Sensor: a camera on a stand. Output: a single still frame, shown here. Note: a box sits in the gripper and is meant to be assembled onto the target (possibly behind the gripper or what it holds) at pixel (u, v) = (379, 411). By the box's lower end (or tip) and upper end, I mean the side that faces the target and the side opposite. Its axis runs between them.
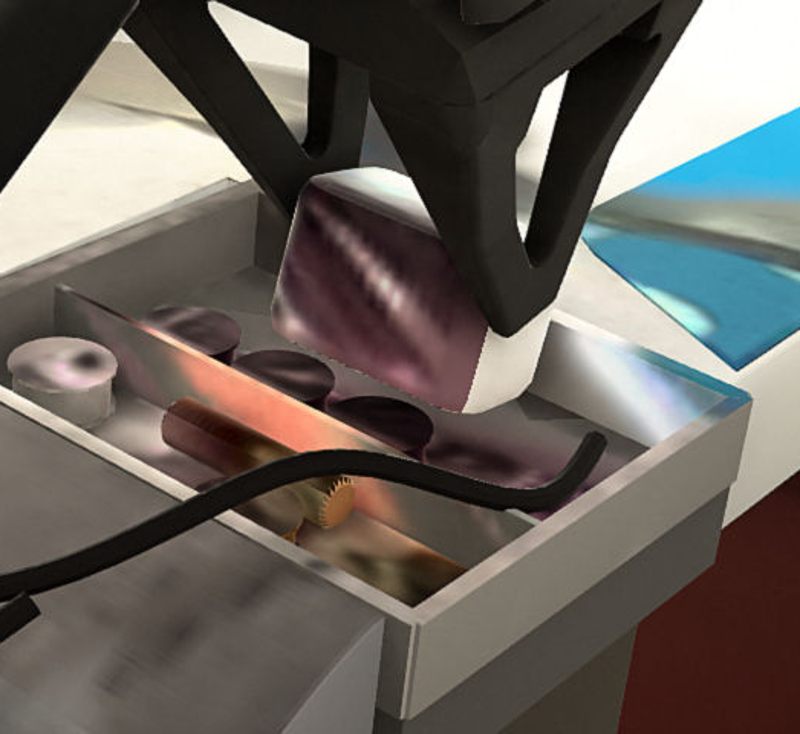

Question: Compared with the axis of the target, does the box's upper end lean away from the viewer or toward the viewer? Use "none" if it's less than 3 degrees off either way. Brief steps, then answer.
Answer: If it were straight, the box would be seen about 61° from end-on
It's seen about 71° from end-on
Its upper end leans 71 - 61 = 10° away from the viewer, so its lower end points toward the viewer
=> away
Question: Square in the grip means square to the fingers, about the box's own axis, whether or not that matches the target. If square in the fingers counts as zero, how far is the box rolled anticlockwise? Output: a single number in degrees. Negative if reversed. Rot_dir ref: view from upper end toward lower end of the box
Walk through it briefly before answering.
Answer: Across its lower end, its midline runs from [296, 320] to [499, 410]
Square in the fingers, that would run from [309, 317] to [487, 413]
So it's rolled about 10° anticlockwise
=> 10
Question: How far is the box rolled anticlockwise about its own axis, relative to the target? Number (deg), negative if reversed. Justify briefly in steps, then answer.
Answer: Across its lower end, its midline runs from [296, 320] to [499, 410]
Matched to the target, that would run from [304, 318] to [492, 412]
So it's rolled about 7° anticlockwise
=> 7
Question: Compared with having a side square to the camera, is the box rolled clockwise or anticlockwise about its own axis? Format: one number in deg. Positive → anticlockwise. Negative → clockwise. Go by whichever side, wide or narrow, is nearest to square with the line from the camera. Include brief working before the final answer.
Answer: Across its lower end, its midline runs from [296, 320] to [499, 410]
Square to the camera, that would run from [279, 332] to [512, 396]
So it's rolled about 25° clockwise
=> -25
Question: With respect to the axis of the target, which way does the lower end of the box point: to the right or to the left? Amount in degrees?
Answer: left, 8 degrees
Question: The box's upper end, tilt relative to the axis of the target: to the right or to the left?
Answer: right
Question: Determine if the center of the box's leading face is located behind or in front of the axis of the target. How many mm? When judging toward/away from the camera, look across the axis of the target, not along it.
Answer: in front, 7.4 mm
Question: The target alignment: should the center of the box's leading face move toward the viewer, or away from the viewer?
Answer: away
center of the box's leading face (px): [395, 364]
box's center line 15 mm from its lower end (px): [415, 291]
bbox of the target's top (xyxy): [58, 264, 712, 599]
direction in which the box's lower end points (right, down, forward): [-0.26, 0.91, 0.32]
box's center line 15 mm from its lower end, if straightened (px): [403, 294]
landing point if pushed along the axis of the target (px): [388, 431]
